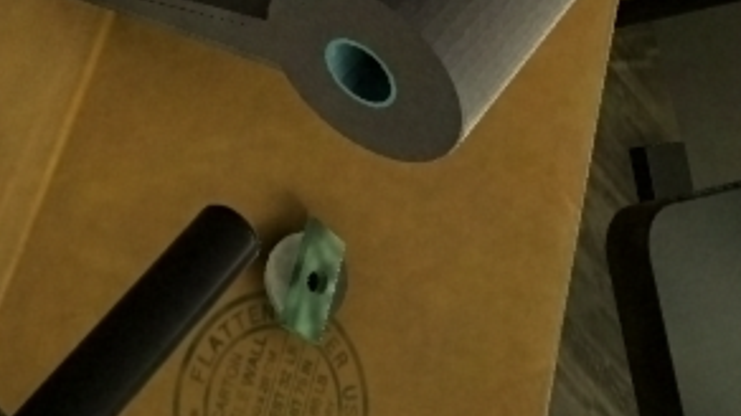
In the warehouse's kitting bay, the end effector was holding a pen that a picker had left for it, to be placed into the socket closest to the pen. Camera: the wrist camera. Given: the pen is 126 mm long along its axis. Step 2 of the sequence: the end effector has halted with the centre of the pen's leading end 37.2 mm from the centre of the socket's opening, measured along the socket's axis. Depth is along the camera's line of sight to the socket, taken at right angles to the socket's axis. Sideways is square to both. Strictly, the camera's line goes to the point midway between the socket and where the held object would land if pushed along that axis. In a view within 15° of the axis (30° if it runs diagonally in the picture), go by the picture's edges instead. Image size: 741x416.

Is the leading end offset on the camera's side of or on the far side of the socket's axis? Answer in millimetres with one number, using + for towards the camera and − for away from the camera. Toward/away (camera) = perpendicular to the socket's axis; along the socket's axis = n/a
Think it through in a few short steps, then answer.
Leading end at [236, 225], socket at [360, 73]
Gap along the axis ≈ 37.2 mm
Pushed straight in, it lands at [375, 71]
Its miss has a component of 11.6 px towards the camera
Scale that way ≈ 3.34 px/mm
Offset = 11.6 / 3.34 = 3.5 mm
So: 3.5
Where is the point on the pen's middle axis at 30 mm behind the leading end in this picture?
[102, 377]
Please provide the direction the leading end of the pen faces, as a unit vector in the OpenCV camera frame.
[0.61, -0.58, 0.55]
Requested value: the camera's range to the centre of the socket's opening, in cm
20.1 cm
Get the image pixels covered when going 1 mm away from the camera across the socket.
3.3
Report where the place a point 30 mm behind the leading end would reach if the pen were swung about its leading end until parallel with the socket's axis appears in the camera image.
[100, 376]
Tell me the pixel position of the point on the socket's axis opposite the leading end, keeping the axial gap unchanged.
[222, 224]
